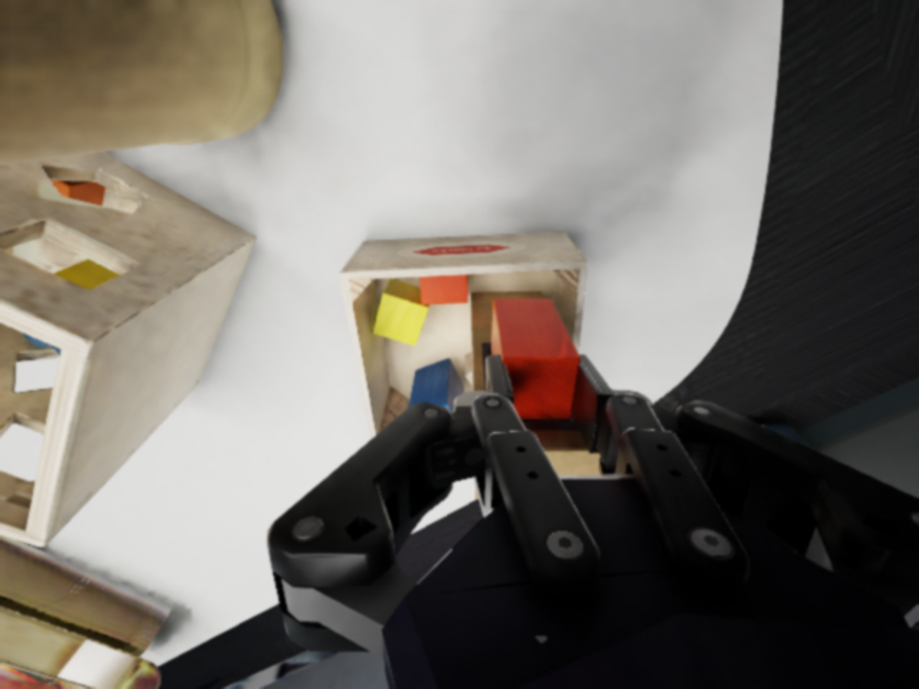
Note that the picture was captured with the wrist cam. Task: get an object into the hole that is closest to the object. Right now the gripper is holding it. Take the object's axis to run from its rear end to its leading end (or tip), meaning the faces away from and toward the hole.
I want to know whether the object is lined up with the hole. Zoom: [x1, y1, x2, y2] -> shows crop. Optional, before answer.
[440, 280, 630, 470]
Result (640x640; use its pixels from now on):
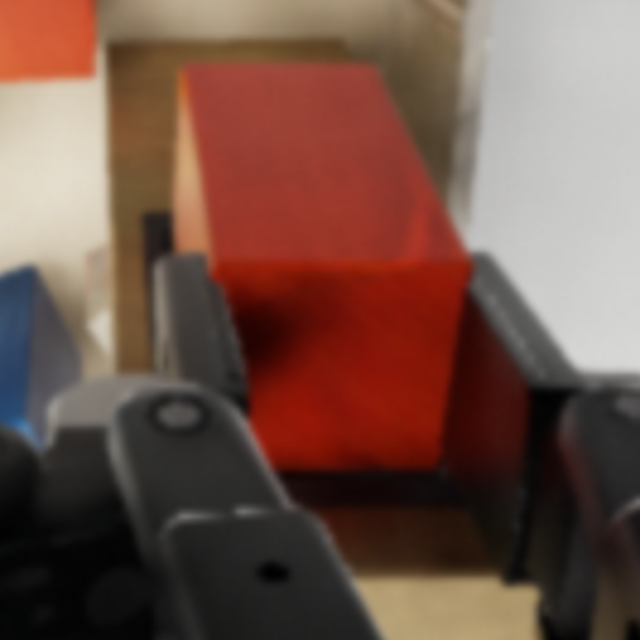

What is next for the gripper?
Move the object 2 mm to the far side. Then push it straight in.

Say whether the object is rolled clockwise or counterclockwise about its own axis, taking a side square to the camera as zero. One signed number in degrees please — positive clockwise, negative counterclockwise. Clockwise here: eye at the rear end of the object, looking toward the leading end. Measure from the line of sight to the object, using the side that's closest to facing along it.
-10

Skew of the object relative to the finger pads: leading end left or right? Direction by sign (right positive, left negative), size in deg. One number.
0

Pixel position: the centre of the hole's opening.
(285, 336)

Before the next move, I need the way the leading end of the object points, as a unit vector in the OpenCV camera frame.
[0.00, 0.88, 0.48]

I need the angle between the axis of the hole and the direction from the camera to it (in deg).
56°

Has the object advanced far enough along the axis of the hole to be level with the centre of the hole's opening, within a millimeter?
yes

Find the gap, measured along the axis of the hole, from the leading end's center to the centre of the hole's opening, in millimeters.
1 mm

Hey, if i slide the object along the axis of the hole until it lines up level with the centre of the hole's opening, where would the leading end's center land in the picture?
(290, 344)
